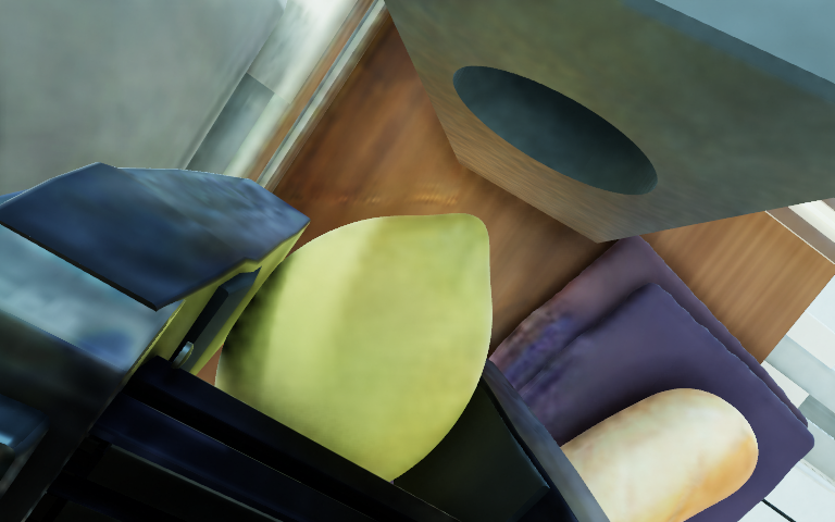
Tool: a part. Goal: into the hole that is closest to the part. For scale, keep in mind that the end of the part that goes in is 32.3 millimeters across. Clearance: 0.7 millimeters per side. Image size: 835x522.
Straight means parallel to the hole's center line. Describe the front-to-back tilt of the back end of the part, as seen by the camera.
Leaning away from the camera
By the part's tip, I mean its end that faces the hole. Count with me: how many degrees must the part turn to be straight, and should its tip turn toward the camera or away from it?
6 degrees, away from the camera.
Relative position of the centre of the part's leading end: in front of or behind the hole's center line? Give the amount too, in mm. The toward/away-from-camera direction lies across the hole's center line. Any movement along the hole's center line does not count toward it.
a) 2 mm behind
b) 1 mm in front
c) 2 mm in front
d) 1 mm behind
a
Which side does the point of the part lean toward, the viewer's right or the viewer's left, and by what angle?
The viewer's right, 11°
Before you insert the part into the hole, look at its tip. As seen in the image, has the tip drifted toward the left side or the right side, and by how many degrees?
The right side, 11 degrees
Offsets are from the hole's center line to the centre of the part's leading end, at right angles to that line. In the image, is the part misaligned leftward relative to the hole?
Yes
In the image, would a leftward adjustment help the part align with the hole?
No
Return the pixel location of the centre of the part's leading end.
[480, 220]
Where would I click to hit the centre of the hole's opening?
[548, 137]
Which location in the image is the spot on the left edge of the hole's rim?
[452, 81]
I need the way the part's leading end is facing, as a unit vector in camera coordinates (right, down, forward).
[0.66, -0.72, -0.23]
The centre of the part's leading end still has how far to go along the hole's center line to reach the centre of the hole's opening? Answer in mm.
16 mm
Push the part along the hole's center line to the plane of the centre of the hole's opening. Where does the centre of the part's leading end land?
[534, 133]
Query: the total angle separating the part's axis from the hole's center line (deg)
13
